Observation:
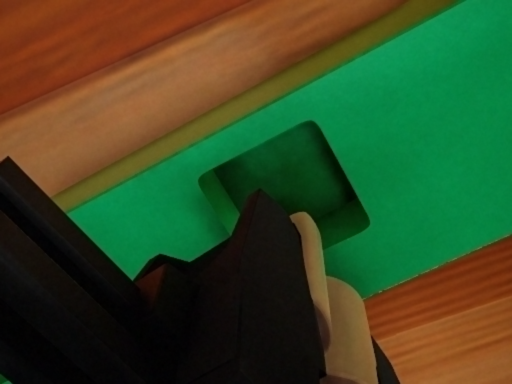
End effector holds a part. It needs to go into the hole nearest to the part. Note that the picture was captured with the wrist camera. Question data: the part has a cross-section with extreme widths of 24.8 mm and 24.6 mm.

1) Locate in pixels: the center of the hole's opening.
(285, 202)

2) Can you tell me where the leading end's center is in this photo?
(278, 284)

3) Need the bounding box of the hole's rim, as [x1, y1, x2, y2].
[193, 115, 373, 280]

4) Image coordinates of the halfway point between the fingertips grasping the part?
(275, 297)

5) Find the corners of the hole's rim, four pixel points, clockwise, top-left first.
(193, 178), (314, 115), (373, 226), (258, 280)

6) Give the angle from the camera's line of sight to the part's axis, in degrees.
36.1

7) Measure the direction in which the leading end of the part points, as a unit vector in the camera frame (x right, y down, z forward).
[0.04, -0.45, 0.89]

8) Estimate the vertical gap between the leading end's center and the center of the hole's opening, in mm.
11

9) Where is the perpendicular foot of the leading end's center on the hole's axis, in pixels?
(287, 228)

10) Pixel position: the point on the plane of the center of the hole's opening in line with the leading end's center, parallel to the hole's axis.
(277, 254)

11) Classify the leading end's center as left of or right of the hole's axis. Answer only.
Left

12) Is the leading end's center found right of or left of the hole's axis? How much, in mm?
2 mm left

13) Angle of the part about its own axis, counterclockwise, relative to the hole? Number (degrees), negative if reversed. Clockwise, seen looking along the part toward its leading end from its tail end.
+0.6

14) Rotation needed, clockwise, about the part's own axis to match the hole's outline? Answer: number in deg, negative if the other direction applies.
+0.6

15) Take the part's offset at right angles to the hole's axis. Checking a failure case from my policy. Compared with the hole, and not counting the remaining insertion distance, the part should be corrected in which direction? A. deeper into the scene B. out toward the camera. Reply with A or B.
B

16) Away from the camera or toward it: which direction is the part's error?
Away from the camera.

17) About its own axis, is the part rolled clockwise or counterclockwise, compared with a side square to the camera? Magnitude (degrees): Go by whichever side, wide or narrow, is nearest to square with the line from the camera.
28.9 degrees counterclockwise

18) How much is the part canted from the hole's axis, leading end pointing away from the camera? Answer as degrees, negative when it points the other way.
-4.0

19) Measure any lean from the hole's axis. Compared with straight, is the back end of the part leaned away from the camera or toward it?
Away from the camera
